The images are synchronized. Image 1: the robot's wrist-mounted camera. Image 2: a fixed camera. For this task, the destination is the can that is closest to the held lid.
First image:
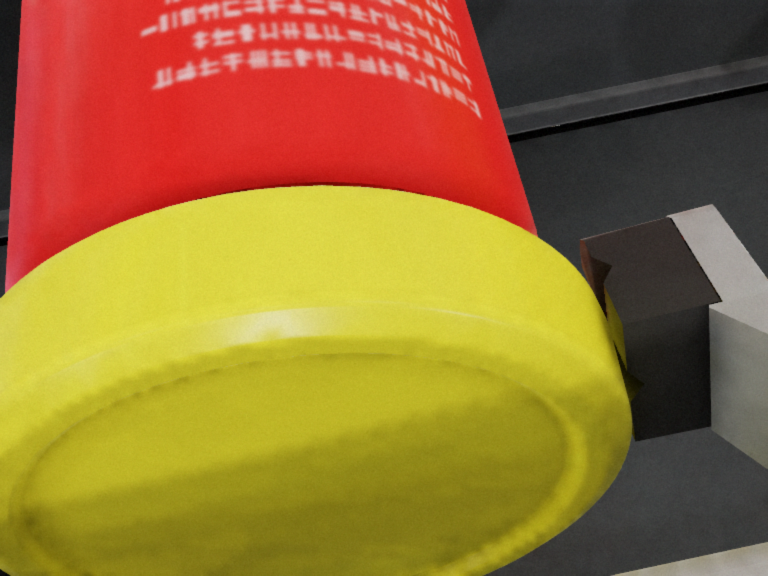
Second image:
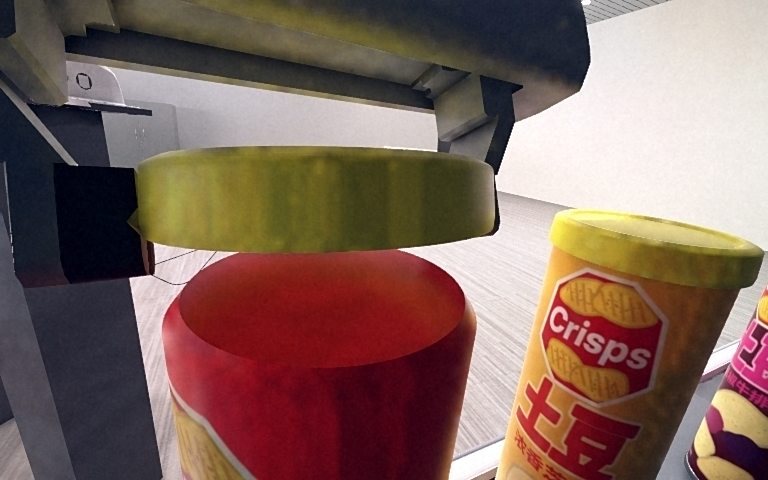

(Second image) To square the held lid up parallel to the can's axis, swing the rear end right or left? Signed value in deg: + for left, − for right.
-3

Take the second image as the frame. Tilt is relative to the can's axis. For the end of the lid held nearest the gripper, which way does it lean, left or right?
left

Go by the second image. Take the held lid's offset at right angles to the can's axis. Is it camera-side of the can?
No.

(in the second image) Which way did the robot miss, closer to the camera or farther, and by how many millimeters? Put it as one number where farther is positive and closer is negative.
+4 mm

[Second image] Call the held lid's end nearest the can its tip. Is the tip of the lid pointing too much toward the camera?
Yes

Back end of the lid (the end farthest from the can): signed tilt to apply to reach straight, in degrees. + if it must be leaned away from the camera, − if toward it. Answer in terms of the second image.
-8°
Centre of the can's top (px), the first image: (288, 330)
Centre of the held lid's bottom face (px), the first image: (300, 408)
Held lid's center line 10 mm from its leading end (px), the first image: (307, 486)
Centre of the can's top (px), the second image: (332, 279)
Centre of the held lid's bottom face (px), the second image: (332, 222)
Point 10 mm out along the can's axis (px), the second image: (334, 238)
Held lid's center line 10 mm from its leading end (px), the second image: (331, 179)
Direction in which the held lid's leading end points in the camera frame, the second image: [0.00, 0.99, 0.16]
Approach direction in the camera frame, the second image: [-0.08, 0.95, 0.29]
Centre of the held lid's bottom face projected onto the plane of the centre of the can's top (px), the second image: (330, 272)
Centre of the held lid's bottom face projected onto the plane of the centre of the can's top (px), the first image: (287, 314)

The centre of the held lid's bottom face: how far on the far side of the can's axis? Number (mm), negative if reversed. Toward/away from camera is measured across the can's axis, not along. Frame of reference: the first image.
-4

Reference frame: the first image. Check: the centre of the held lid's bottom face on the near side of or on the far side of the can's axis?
Near side
